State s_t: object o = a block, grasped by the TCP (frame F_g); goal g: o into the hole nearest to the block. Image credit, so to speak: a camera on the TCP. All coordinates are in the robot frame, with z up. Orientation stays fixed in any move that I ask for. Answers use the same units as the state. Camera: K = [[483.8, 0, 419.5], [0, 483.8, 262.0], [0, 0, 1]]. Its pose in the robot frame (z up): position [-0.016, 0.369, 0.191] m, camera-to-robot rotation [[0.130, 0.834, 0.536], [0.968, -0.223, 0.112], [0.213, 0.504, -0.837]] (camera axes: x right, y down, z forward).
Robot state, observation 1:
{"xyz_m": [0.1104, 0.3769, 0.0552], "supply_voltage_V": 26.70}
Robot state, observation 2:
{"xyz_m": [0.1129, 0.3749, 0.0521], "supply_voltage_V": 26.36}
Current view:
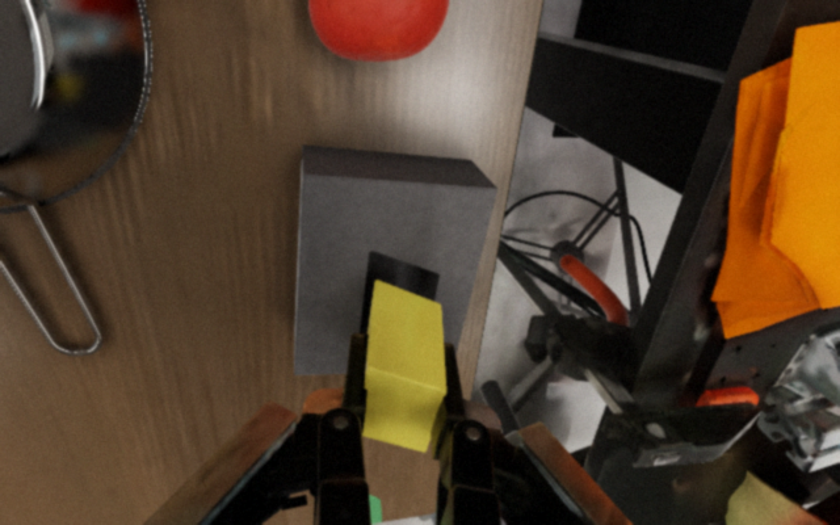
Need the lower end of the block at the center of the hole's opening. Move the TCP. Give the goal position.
[0.1078, 0.3755, 0.0459]
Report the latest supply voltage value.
26.36 V
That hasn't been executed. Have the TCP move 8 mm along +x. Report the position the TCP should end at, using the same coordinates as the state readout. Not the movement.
[0.1209, 0.3749, 0.0521]
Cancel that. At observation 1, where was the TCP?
[0.1104, 0.3769, 0.0552]
